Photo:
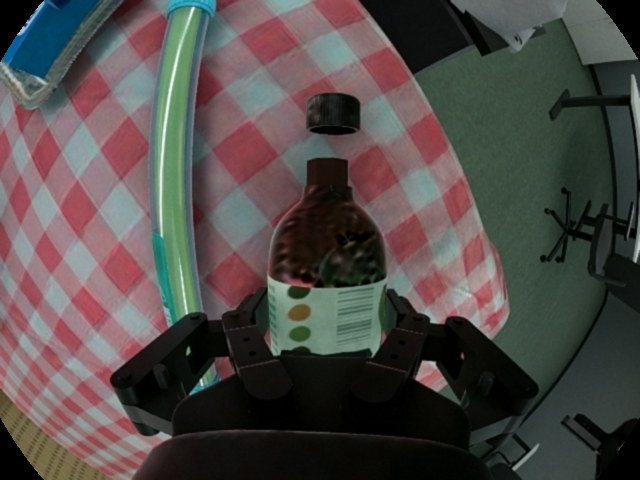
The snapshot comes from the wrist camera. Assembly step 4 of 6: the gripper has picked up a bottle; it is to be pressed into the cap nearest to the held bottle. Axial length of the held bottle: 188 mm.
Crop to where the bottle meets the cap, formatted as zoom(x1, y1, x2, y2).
zoom(230, 80, 460, 310)
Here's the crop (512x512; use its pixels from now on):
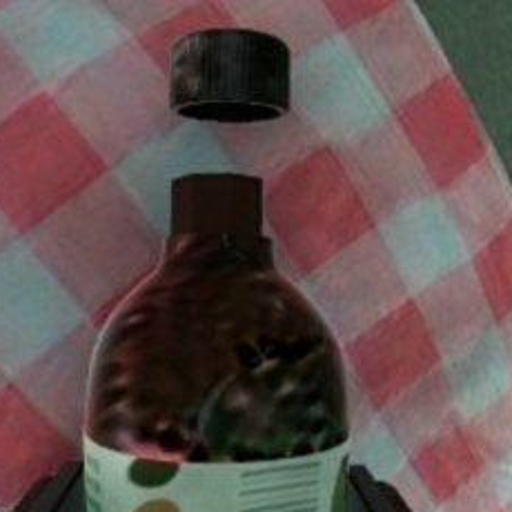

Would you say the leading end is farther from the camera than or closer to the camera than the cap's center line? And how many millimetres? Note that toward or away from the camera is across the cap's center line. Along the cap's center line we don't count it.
Hard to tell from this view: somewhere between 2 mm farther and 14 mm farther. A closer look or another angle would help.

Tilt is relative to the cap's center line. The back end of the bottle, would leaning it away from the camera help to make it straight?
Yes
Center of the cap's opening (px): (229,112)
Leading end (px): (218,182)
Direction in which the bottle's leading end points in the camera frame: [0.01, -0.99, -0.10]
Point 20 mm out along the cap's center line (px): (227,195)
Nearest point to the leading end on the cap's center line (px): (228,180)
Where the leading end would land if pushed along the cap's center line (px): (219,116)
